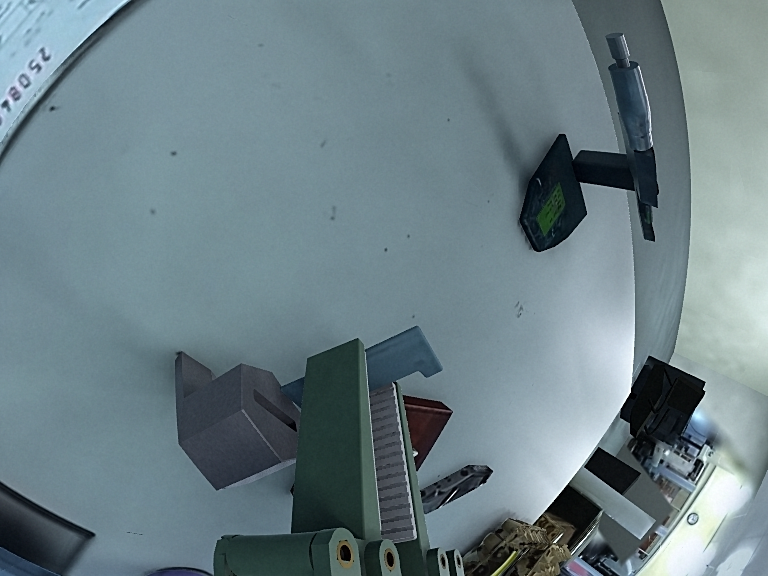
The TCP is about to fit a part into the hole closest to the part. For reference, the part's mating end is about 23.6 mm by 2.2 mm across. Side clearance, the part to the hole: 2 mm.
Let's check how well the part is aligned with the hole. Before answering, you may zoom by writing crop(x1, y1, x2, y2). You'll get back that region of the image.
crop(170, 180, 480, 490)
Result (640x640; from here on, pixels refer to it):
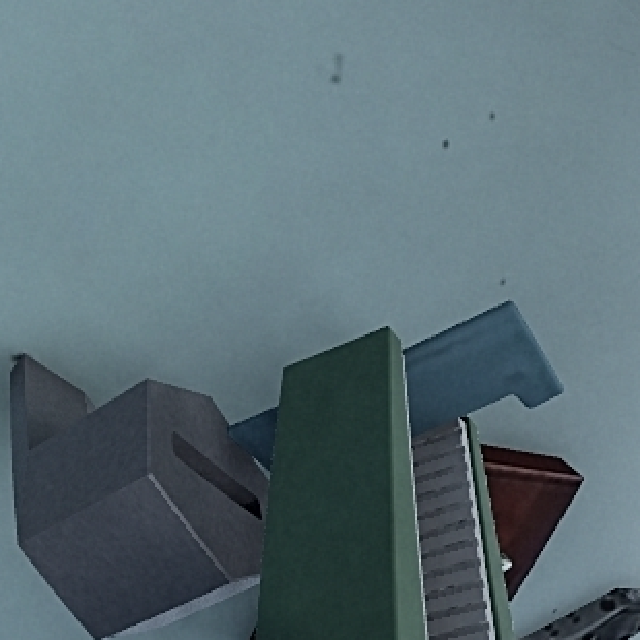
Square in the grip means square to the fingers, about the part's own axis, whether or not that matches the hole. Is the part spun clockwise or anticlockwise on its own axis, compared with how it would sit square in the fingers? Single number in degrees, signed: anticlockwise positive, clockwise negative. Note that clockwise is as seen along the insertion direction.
-4
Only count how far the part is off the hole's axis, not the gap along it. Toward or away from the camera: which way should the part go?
Toward the camera
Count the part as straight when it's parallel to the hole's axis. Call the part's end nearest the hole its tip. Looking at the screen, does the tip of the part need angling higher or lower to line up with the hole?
Lower
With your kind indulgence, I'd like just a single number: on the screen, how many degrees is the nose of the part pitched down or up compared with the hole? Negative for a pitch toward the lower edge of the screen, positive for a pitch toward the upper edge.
+8°
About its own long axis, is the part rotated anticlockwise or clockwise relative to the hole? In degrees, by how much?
Clockwise, 2 degrees
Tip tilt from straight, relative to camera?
7° away from the camera.
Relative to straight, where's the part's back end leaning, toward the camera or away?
It's leaning toward the camera.
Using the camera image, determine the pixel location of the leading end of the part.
[256, 459]
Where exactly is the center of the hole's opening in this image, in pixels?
[219, 478]
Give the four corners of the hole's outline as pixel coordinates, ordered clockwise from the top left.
[171, 428], [258, 498], [263, 522], [173, 454]
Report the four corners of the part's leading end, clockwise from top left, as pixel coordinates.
[225, 426], [286, 481], [286, 489], [224, 434]
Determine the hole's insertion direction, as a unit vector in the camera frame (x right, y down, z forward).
[-0.86, 0.51, 0.00]
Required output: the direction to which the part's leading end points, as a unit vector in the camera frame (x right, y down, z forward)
[-0.90, 0.41, 0.14]
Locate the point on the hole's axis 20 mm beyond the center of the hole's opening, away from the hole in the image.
[304, 431]
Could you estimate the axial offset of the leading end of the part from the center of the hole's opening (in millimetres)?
1 mm
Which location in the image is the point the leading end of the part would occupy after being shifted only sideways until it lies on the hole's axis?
[224, 475]
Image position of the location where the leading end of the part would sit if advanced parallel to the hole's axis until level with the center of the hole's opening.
[252, 461]
